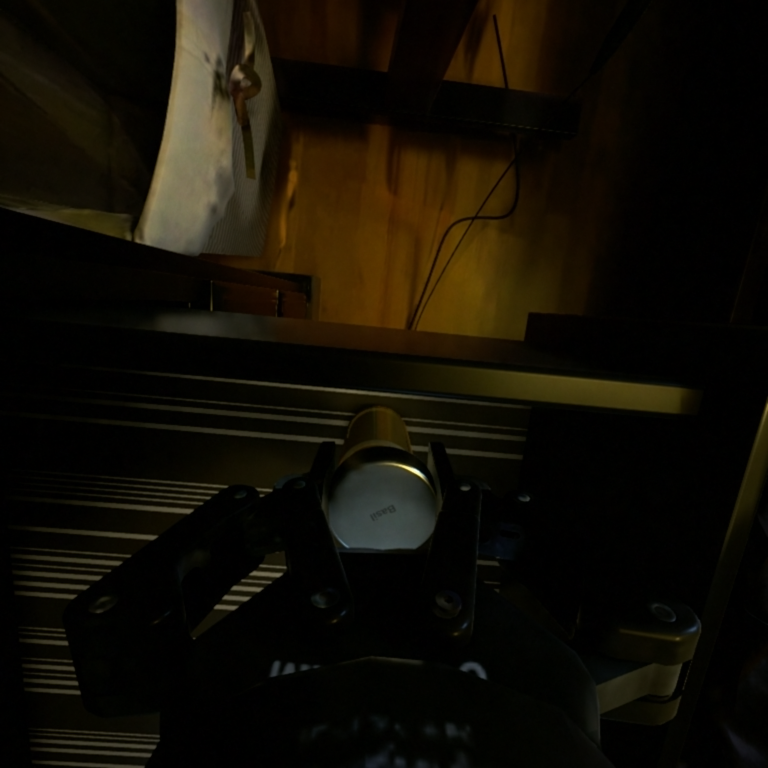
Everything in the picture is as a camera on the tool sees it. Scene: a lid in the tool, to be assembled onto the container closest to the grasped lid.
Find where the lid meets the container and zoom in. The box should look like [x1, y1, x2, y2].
[260, 300, 540, 580]
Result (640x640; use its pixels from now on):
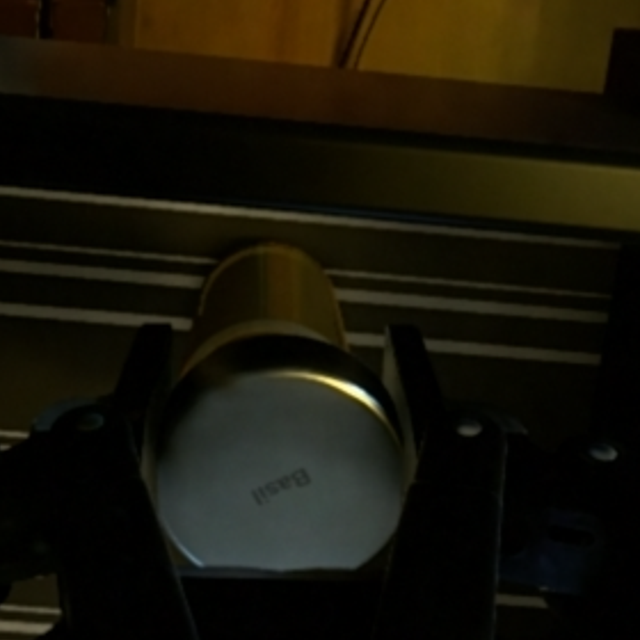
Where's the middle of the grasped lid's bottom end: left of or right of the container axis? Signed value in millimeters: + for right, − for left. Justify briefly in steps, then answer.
Leading end at [279, 442], container at [266, 411]
Gap along the axis ≈ 42.0 mm
Pushed straight on, it lands at [277, 355]
Its miss has a component of 11.1 px right
Scale that way ≈ 4.34 px/mm
Offset = 11.1 / 4.34 = 2.6 mm
=> 2.6
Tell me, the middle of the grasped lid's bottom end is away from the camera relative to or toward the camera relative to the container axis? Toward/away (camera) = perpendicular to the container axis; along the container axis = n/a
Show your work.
Leading end at [279, 442], container at [266, 411]
Gap along the axis ≈ 42.0 mm
Pushed straight on, it lands at [277, 355]
Its miss has a component of 55.7 px toward the camera
Scale that way ≈ 4.07 px/mm
Offset = 55.7 / 4.07 = 13.7 mm
=> Toward
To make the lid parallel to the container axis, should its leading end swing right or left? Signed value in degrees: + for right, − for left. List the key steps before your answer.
Leading end at [279, 442]
10 mm back along its center line: [280, 474]
If it were straight, that would be at [280, 469]
The difference has a component of 0.2 px right
At about 5.81 px/mm, that's 0.2 / 5.81 = 0.0 mm
Its back end leans asin(0.0 / 10) = 0° that way
=> 0
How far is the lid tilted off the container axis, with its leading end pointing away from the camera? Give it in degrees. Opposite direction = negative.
-6
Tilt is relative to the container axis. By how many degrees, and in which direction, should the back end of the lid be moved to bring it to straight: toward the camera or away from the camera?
6°, toward the camera
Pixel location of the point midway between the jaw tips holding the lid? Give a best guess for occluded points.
[280, 361]
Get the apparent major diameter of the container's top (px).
181 px
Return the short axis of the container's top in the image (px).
166 px
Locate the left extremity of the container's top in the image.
[175, 412]
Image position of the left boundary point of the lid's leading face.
[158, 444]
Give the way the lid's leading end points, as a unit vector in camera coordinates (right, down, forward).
[-0.02, -0.30, 0.95]
